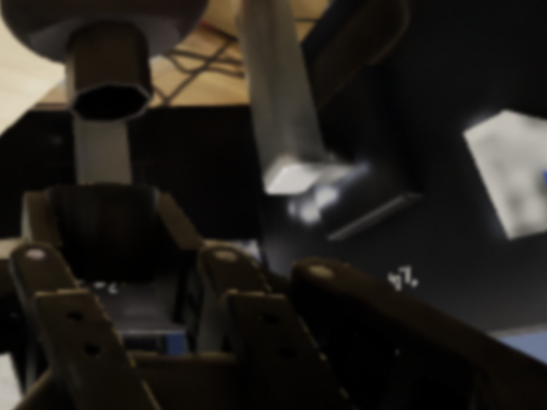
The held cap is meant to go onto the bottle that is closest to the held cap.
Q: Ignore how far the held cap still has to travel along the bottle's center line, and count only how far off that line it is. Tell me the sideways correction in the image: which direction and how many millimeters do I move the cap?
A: Right, 4.6 mm

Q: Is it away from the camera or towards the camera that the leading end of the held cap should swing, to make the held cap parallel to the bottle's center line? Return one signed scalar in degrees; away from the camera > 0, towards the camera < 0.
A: 14

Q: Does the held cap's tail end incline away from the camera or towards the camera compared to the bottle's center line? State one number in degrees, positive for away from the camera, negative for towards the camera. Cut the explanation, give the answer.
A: 14

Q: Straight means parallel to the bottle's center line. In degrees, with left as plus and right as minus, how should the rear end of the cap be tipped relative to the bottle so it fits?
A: -2°

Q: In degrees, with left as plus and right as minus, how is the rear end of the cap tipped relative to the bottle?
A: +2°
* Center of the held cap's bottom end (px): [100, 190]
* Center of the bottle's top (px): [109, 104]
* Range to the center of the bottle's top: 17.9 cm
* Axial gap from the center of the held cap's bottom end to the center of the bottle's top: 28.1 mm
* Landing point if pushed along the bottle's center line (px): [94, 105]
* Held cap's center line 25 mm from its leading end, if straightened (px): [105, 275]
